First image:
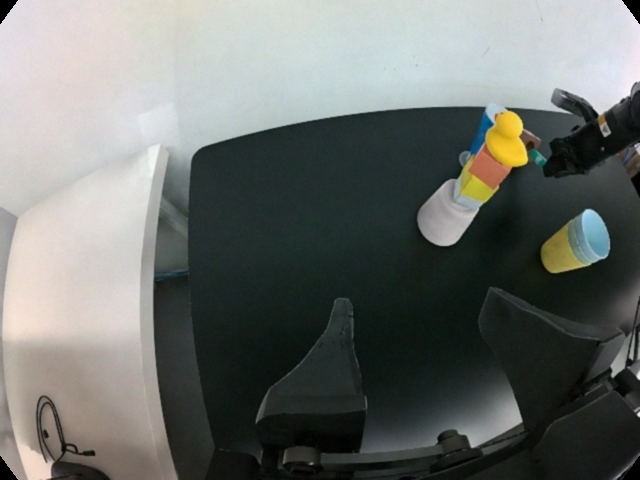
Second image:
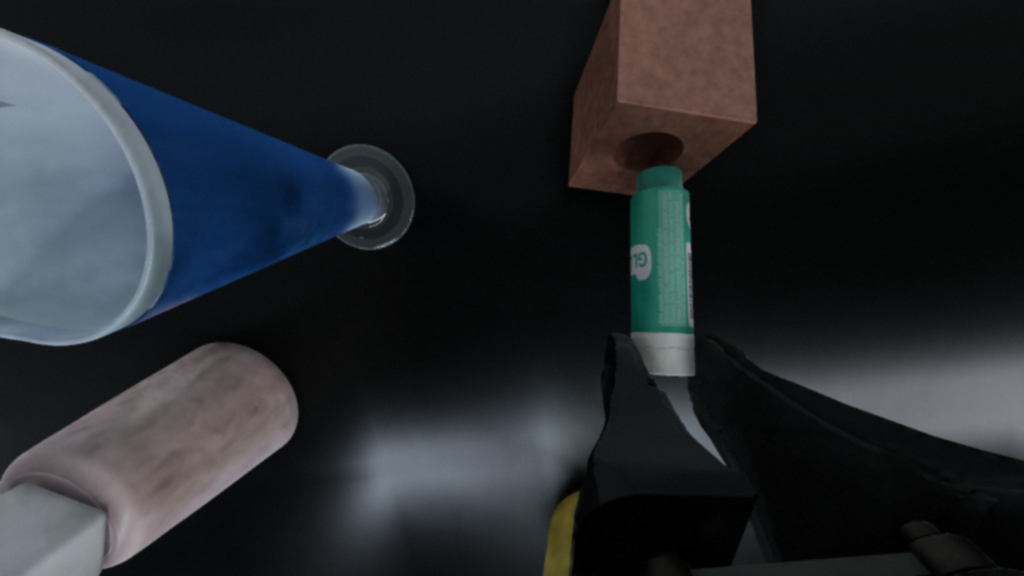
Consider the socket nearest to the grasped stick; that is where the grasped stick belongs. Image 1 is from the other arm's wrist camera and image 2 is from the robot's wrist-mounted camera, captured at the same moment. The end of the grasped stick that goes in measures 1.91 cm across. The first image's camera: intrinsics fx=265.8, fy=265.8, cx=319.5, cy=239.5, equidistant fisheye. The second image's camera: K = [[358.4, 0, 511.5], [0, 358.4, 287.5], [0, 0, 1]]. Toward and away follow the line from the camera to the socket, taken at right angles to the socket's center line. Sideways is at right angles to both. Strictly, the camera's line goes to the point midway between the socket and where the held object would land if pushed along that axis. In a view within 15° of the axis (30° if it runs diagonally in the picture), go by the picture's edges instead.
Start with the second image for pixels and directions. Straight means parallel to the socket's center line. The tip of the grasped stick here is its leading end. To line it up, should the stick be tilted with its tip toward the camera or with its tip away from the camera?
Tilt it 4° with its tip away from the camera.
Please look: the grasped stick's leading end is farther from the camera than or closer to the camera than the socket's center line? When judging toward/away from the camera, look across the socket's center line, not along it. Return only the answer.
Farther
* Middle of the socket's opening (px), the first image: [530, 146]
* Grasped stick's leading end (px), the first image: [531, 152]
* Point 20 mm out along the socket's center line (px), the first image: [536, 150]
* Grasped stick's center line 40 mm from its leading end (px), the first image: [543, 163]
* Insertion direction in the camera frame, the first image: [0.07, -0.69, 0.72]
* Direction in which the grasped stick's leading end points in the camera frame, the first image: [0.02, -0.72, 0.69]
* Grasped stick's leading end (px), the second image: [658, 175]
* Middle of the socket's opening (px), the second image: [646, 153]
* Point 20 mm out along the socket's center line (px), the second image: [646, 210]
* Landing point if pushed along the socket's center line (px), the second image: [658, 172]
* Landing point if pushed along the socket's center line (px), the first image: [531, 152]
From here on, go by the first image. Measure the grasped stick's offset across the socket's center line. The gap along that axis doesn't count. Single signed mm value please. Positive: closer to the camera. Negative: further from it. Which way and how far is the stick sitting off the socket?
-11
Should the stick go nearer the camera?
Yes
